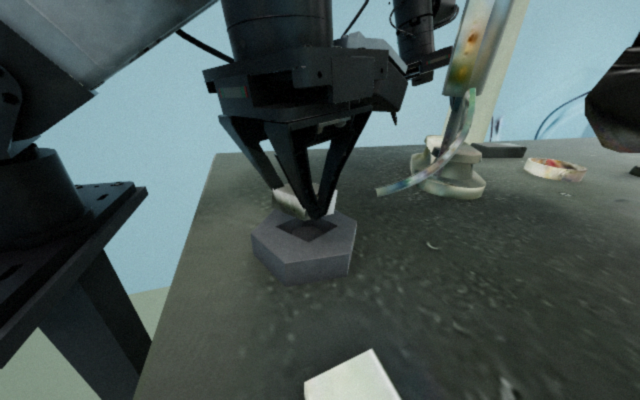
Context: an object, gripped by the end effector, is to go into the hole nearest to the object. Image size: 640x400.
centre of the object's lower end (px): [303, 210]
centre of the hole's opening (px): [307, 226]
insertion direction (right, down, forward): [-0.04, 0.89, 0.45]
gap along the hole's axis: 19.5 mm
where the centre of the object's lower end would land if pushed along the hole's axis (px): [303, 230]
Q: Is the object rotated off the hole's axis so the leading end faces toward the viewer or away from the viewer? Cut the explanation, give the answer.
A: toward
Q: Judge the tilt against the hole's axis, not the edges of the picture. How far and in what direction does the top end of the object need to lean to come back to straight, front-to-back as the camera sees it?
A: 9° toward the camera
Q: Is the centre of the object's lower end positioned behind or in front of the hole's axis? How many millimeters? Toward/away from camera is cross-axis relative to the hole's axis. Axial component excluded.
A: in front, 6.1 mm
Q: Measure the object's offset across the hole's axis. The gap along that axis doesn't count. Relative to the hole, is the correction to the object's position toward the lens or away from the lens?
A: Away from the lens
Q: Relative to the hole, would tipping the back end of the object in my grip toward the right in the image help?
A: No
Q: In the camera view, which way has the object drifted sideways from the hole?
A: To the left
